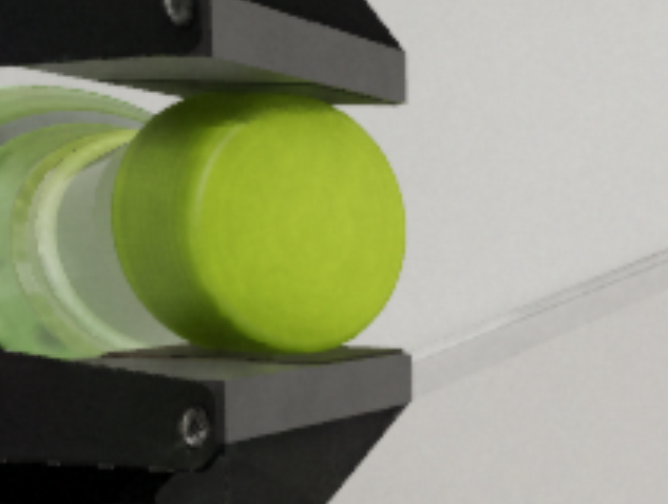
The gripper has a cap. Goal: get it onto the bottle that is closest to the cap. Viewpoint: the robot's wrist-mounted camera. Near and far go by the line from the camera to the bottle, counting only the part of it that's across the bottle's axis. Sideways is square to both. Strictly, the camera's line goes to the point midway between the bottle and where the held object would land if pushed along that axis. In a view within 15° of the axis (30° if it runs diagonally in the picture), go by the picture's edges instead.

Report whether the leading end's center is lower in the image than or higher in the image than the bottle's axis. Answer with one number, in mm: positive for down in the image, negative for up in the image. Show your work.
Leading end at [237, 224], bottle at [211, 230]
Gap along the axis ≈ 6.5 mm
Pushed straight on, it lands at [211, 234]
Its miss has a component of 4.1 px down in the image
Scale that way ≈ 8.89 px/mm
Offset = 4.1 / 8.89 = 0.5 mm
=> 0.5
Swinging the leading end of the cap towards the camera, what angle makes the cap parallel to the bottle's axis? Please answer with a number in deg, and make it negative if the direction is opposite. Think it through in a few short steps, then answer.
Leading end at [237, 224]
10 mm back along its center line: [297, 226]
If it were straight, that would be at [279, 207]
The difference has a component of 7.7 px farther from the camera
At about 8.16 px/mm, that's 7.7 / 8.16 = 0.9 mm
Its tail end leans asin(0.9 / 10) = 5° that way, so its leading end points closer to the camera
=> -5
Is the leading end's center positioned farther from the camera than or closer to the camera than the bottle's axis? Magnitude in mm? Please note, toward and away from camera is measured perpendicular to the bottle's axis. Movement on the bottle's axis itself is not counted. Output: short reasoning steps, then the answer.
Leading end at [237, 224], bottle at [211, 230]
Gap along the axis ≈ 6.5 mm
Pushed straight on, it lands at [211, 234]
Its miss has a component of 2.1 px closer to the camera
Scale that way ≈ 8.05 px/mm
Offset = 2.1 / 8.05 = 0.3 mm
=> closer, 0.3 mm
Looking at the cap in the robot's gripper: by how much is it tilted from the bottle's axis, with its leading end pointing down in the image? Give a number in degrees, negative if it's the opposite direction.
-15
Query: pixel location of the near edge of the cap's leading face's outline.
[123, 275]
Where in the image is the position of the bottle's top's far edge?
[302, 193]
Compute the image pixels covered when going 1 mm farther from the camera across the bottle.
8.0
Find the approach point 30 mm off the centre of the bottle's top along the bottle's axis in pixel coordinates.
[342, 176]
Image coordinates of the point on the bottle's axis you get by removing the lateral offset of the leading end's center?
[237, 219]
